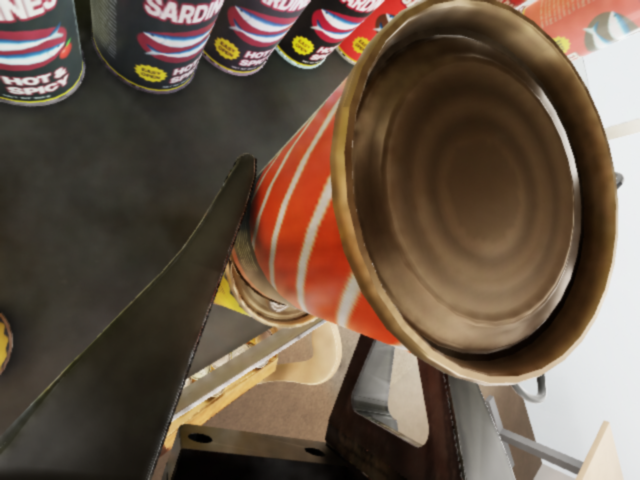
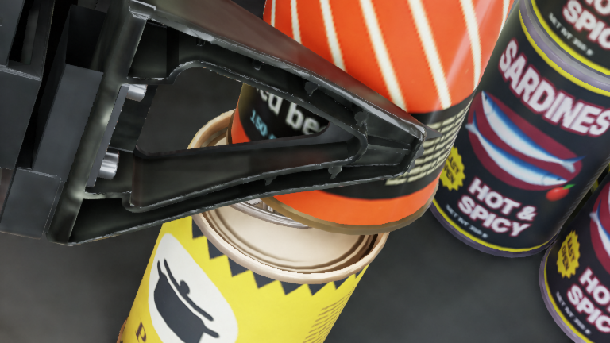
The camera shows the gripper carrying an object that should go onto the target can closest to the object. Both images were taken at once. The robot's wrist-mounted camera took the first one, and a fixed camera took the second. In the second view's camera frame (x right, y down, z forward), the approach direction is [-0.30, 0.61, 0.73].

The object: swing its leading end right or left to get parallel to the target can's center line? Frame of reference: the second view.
Left
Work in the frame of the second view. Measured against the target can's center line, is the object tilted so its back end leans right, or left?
Left
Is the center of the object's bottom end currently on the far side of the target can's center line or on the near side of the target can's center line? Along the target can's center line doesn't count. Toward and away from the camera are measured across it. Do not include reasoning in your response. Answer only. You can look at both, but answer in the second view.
Far side
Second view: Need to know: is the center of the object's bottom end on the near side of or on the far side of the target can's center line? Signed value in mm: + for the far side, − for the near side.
8
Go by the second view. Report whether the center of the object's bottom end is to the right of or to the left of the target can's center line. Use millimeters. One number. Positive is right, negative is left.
6
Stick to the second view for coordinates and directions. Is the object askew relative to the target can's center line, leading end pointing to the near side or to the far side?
Near side
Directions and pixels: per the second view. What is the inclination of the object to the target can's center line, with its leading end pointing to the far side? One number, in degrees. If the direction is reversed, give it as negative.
-7
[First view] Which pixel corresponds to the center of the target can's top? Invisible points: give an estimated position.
[293, 260]
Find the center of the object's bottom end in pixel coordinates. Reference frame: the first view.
[297, 235]
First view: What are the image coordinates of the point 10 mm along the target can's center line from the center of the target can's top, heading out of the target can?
[305, 260]
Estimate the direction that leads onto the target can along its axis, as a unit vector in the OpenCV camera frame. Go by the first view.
[-0.54, 0.06, 0.84]
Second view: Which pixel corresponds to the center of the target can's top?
[290, 186]
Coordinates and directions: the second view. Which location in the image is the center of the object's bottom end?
[332, 158]
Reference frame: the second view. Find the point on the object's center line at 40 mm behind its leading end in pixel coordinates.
[376, 29]
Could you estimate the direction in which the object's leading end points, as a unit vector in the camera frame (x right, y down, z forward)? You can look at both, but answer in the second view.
[-0.24, 0.72, 0.65]
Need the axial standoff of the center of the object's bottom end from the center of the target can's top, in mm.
7 mm
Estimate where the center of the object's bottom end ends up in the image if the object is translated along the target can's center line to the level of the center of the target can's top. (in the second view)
[323, 176]
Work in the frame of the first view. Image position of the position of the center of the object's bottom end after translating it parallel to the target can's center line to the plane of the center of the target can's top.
[288, 236]
